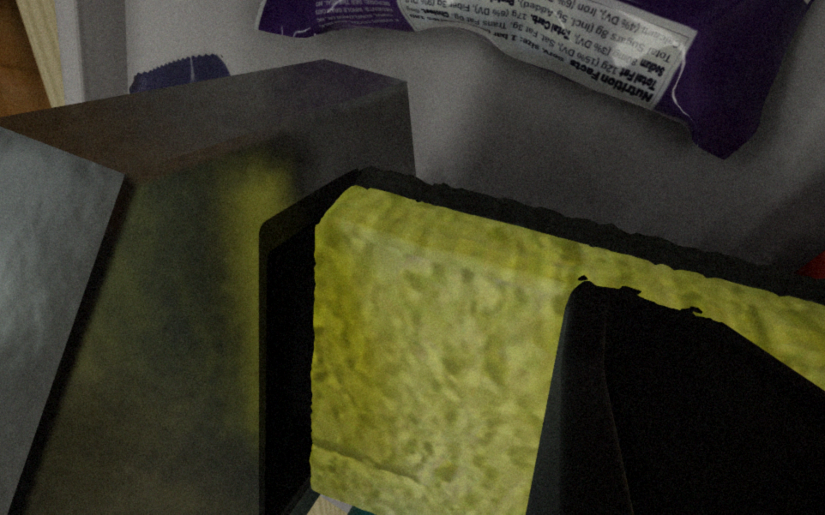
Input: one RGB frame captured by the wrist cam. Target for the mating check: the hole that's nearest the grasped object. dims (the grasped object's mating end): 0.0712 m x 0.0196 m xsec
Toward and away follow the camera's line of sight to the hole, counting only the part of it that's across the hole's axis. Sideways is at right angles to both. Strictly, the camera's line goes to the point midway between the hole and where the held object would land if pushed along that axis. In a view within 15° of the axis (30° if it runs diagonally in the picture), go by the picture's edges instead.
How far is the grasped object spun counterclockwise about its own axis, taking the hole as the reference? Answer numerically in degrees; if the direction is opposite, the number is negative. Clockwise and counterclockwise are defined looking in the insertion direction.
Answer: 4

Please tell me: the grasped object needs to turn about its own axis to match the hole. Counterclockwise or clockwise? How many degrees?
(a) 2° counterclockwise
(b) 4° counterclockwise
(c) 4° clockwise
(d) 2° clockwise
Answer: c

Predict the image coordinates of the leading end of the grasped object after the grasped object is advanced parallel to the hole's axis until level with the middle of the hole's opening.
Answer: [305, 335]

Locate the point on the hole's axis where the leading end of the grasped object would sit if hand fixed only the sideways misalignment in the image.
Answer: [322, 389]

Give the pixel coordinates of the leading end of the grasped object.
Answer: [325, 343]

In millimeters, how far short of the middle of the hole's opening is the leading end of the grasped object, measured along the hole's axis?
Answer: 4 mm

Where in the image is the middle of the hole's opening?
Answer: [304, 380]

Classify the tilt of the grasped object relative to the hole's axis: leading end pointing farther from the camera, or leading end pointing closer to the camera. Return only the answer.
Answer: Closer

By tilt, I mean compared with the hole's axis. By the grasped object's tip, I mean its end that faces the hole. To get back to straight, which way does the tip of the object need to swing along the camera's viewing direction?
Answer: Away from the camera

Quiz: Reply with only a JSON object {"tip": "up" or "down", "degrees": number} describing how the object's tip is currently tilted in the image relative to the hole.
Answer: {"tip": "down", "degrees": 6}

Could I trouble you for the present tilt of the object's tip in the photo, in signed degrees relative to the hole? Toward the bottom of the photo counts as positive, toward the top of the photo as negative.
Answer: +6°

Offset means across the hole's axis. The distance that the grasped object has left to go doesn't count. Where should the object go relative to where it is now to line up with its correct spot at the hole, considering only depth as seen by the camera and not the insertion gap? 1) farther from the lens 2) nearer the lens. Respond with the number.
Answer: 1

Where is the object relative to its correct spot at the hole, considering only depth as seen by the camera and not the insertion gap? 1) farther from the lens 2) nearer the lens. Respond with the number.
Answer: 2
